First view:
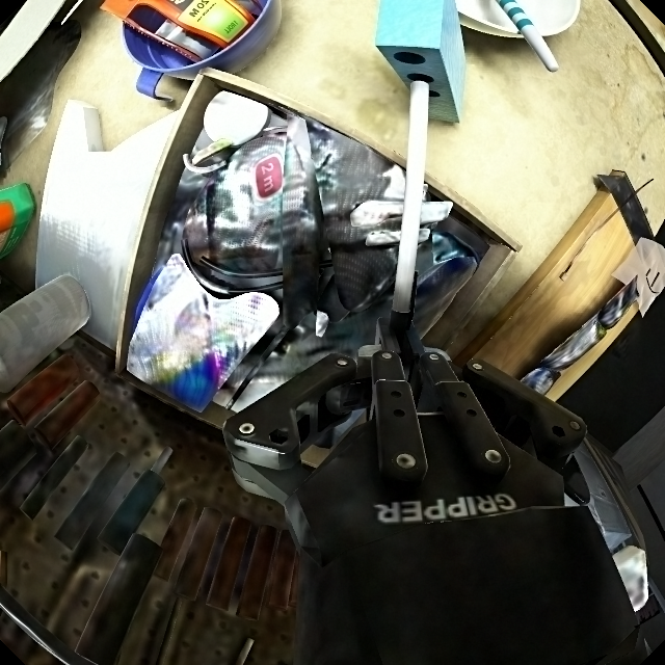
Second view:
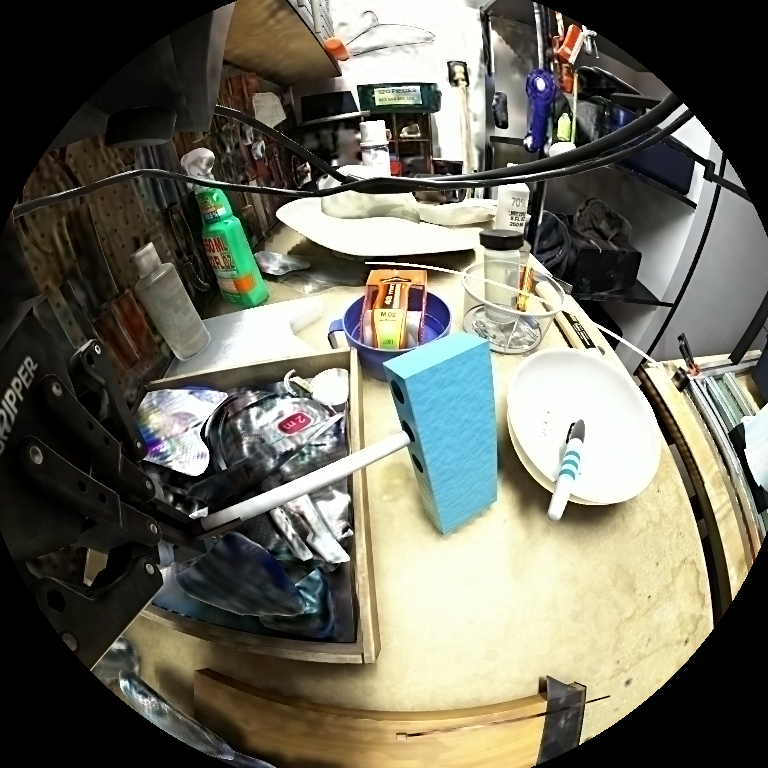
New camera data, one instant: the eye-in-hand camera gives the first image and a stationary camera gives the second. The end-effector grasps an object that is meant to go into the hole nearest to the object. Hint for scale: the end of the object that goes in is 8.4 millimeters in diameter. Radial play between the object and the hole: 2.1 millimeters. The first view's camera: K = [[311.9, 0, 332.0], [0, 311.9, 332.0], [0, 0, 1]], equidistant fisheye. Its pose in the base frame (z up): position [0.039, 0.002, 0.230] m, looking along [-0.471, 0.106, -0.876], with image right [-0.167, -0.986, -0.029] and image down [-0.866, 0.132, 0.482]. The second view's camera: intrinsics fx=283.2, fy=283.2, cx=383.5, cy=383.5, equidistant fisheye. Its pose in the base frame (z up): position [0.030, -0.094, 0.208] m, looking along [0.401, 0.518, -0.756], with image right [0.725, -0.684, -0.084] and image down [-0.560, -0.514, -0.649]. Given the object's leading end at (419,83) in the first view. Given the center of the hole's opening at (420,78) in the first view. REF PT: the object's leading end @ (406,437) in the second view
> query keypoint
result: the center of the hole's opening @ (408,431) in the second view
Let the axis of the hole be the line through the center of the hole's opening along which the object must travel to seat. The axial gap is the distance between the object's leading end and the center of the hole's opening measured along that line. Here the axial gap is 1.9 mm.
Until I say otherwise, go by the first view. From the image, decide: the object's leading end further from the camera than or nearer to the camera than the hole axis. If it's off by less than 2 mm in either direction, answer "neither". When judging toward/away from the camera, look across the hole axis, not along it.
further
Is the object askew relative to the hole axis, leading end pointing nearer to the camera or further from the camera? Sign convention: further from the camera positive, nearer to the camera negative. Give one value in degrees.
6
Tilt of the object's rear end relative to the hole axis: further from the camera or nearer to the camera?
nearer
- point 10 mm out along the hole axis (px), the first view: (418,96)
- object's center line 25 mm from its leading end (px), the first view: (417,130)
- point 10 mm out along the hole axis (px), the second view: (391,439)
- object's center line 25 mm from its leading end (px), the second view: (363,458)
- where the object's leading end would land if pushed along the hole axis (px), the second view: (409,435)
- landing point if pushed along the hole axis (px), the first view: (420,80)
